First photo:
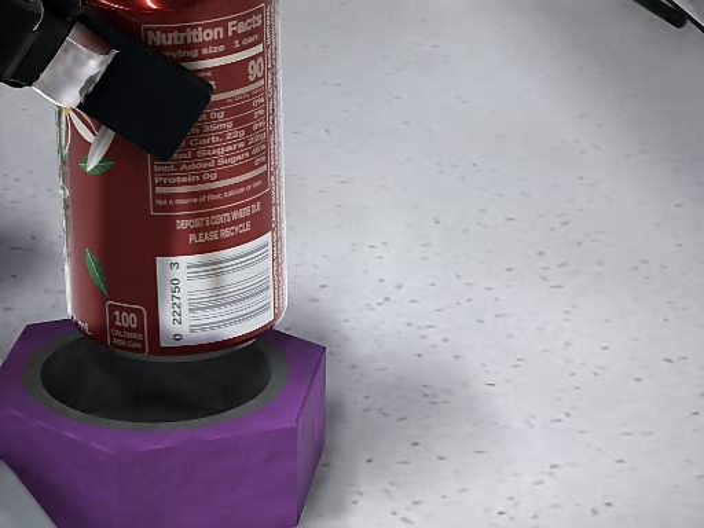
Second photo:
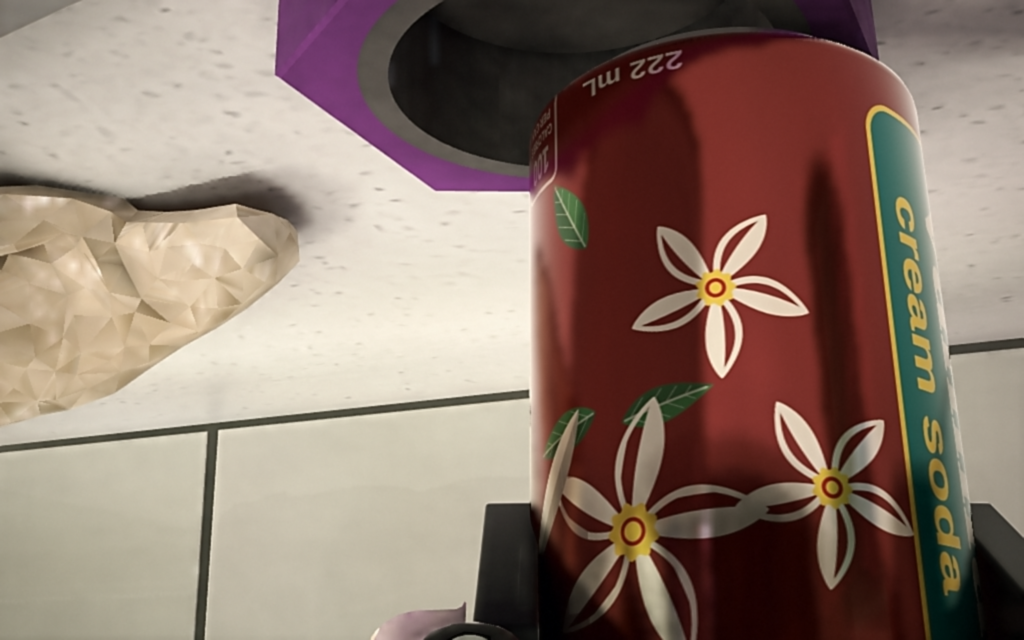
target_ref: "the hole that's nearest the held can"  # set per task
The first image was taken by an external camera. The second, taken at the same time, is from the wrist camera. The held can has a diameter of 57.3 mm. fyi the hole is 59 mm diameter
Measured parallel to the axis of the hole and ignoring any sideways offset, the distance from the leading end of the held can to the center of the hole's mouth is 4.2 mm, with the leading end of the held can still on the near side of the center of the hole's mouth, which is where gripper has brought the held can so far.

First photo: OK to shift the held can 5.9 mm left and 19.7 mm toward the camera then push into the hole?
Yes. It's already straight, so go ahead.
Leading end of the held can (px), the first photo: (178, 324)
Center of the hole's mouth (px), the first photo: (156, 371)
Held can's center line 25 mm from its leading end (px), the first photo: (174, 236)
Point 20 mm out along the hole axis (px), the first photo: (155, 299)
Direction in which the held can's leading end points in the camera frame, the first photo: [0.02, 0.91, 0.41]
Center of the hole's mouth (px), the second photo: (582, 81)
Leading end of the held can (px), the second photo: (715, 112)
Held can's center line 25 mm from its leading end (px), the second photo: (725, 262)
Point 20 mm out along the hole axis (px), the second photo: (588, 202)
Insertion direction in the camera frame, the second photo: [-0.02, -0.95, 0.32]
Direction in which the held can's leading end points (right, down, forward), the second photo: [0.00, -0.94, 0.35]
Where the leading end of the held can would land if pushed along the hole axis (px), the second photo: (713, 88)
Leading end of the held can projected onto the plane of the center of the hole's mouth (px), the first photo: (178, 339)
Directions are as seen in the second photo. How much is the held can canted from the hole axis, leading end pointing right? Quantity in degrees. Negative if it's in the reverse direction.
1
